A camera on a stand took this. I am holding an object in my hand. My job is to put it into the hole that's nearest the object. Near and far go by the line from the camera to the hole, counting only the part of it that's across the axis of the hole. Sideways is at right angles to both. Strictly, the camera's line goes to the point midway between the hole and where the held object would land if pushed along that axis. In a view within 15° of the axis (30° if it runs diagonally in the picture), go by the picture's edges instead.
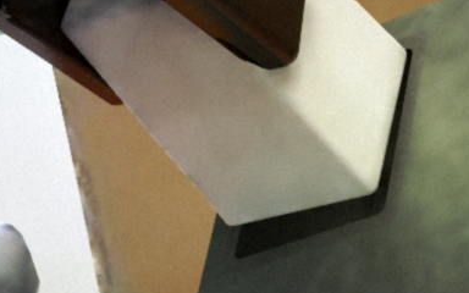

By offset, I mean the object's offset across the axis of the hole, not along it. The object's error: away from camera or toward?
Toward the camera.

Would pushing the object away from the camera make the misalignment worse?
No

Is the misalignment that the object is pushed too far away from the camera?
No

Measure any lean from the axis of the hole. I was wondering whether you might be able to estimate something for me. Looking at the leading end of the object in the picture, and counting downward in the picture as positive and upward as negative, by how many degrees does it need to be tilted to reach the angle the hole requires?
-7°

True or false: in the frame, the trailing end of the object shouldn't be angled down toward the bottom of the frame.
False

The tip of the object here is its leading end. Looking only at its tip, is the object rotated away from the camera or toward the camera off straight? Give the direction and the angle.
Away from the camera, 3°

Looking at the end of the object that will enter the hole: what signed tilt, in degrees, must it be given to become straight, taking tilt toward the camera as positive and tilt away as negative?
3°

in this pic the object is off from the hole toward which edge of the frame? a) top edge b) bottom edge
a

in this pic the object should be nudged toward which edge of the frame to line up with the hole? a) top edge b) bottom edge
b

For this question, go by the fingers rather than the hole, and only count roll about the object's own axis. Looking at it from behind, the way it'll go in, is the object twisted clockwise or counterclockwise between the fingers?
counterclockwise

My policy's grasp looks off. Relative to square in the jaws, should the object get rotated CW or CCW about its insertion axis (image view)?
CW
